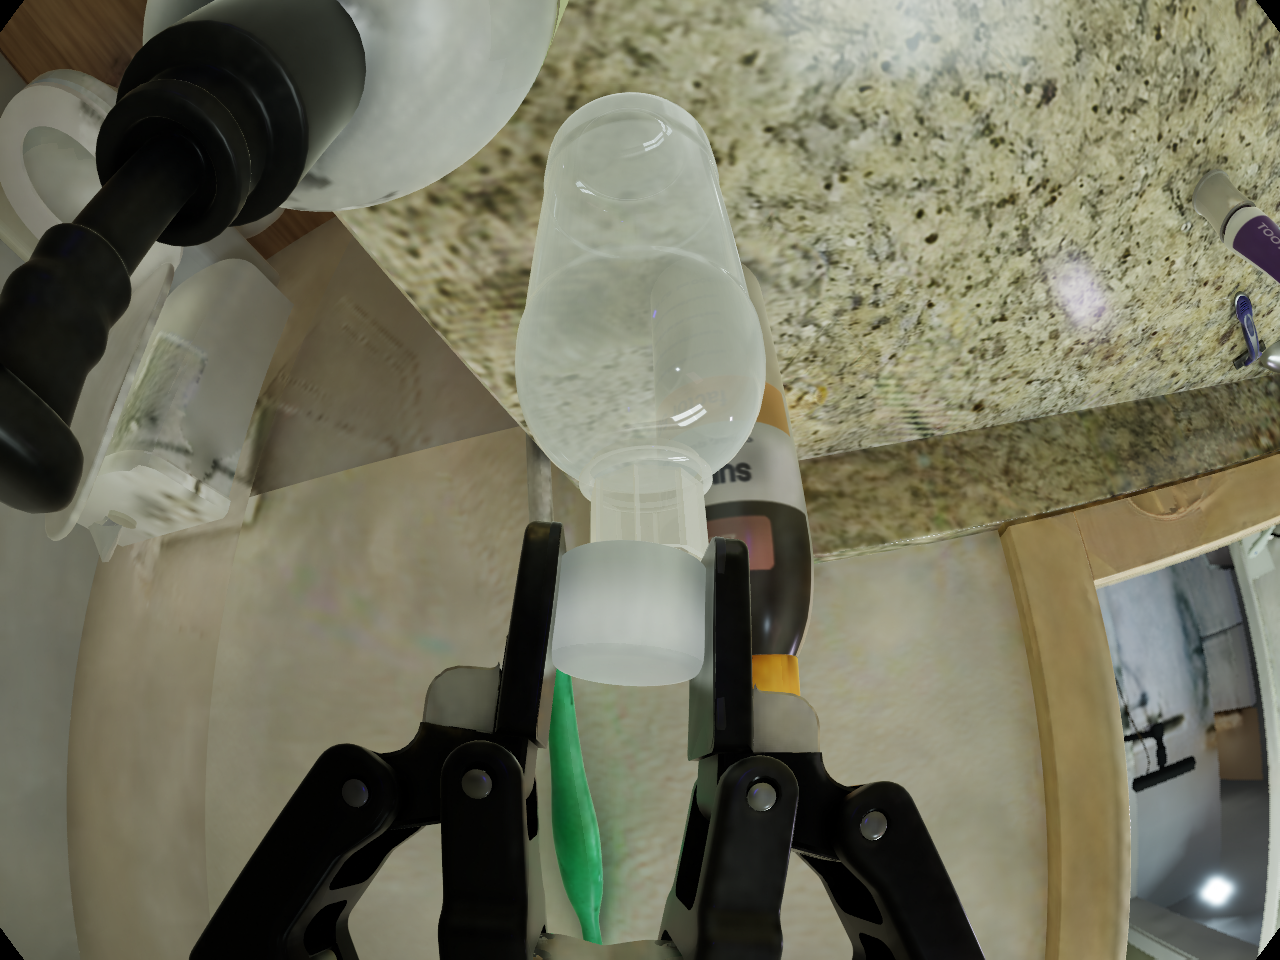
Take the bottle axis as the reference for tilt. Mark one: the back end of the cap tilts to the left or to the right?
left
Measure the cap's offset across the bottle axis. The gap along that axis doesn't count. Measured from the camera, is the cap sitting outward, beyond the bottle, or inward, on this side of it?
Inward
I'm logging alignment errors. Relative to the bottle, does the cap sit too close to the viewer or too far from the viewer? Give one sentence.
It sits too close to the viewer.
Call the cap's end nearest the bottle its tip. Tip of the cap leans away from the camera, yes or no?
Yes
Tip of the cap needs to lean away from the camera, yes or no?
No
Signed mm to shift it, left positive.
-3.5 mm
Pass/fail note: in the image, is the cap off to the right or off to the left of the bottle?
Off to the left
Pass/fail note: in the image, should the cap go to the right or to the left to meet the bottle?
To the right
